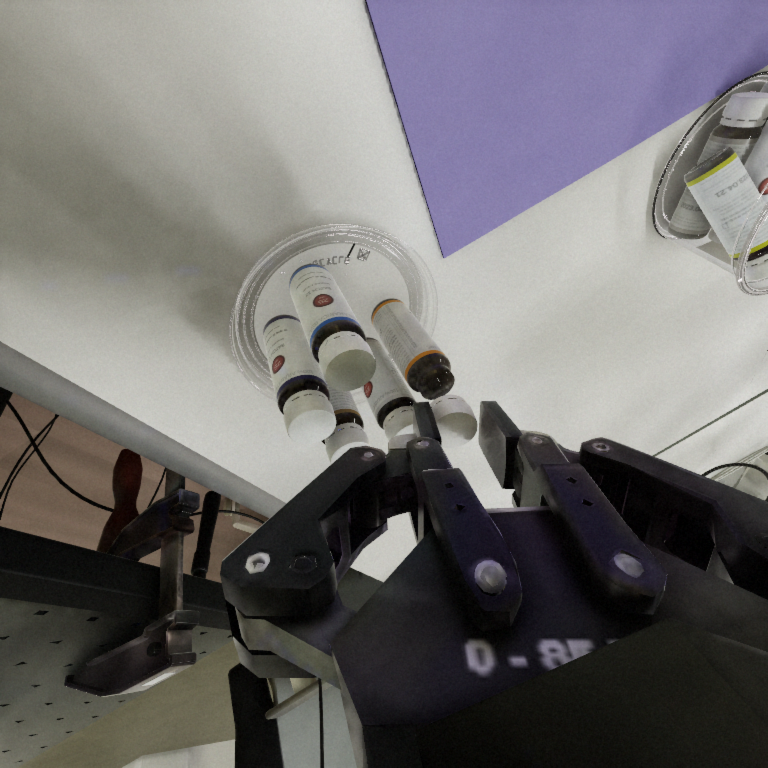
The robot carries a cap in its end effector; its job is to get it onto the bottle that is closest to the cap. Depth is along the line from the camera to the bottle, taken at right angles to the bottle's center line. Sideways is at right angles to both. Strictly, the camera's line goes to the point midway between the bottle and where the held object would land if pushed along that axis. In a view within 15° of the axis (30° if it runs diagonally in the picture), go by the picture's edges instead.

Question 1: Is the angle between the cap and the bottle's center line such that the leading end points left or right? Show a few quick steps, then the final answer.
Leading end at [446, 412]
10 mm back along its center line: [452, 425]
If it were straight, that would be at [457, 427]
The difference has a component of 3.1 px left
At about 2.23 px/mm, that's 3.1 / 2.23 = 1.4 mm
Its tail end leans asin(1.4 / 10) = 8° that way, so its leading end points right
So: right
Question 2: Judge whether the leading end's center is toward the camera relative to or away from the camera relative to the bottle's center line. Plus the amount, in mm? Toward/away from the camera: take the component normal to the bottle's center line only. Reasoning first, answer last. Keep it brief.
Leading end at [446, 412], bottle at [438, 386]
Gap along the axis ≈ 14.3 mm
Pushed straight on, it lands at [433, 392]
Its miss has a component of 2.8 px away from the camera
Scale that way ≈ 1.28 px/mm
Offset = 2.8 / 1.28 = 2.2 mm
So: away, 2.2 mm
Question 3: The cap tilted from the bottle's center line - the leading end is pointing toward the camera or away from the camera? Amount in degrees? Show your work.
If it were straight, the cap would be seen about 55° from end-on
It's seen about 41° from end-on
Its tail end leans 55 - 41 = 14° toward the camera, so its leading end points away from the camera
So: away, 14 deg
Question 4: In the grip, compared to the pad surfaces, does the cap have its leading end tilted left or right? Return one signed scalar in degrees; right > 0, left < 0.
-5
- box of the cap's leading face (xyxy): [425, 394, 468, 428]
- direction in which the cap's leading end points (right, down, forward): [-0.11, -0.56, 0.82]
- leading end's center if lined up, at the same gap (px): [451, 405]
